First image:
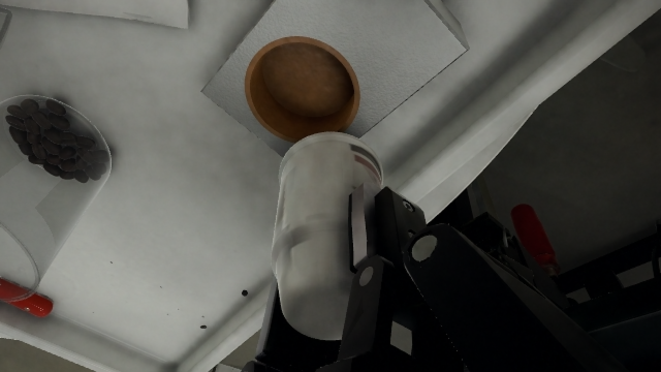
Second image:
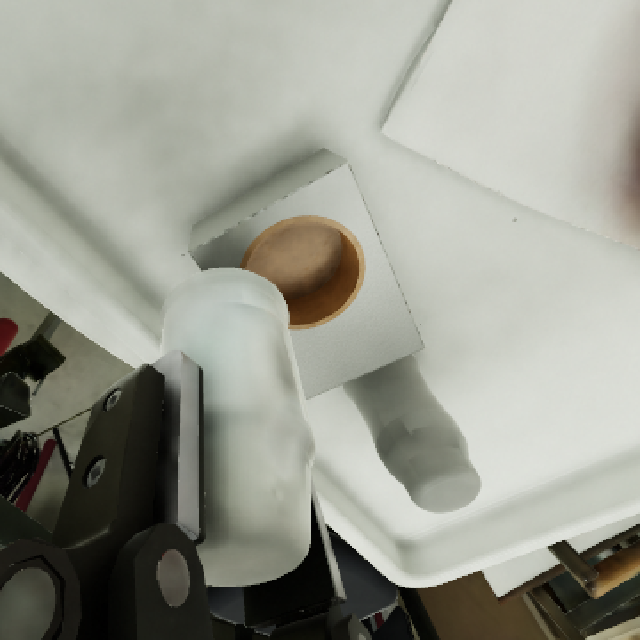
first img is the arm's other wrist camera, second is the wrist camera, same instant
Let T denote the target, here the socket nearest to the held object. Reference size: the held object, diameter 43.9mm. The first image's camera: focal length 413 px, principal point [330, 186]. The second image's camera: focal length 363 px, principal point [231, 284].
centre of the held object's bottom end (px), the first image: [331, 176]
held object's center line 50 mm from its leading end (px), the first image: [330, 262]
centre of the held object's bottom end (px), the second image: [224, 319]
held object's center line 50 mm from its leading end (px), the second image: [232, 458]
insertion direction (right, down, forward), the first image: [0.12, -0.62, 0.78]
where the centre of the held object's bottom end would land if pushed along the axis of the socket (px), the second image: [223, 293]
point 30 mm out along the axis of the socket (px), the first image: [287, 131]
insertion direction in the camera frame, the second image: [-0.04, -0.46, 0.89]
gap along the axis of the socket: 19.1 mm
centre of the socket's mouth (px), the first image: [301, 95]
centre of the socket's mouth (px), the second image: [301, 277]
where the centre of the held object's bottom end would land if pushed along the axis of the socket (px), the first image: [336, 151]
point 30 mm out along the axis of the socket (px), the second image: [321, 319]
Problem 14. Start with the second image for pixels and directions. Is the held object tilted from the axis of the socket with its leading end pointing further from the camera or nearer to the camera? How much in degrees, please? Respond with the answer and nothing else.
nearer, 7°
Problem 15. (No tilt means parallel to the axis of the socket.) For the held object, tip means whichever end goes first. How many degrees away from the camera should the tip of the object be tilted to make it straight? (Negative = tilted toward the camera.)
7°
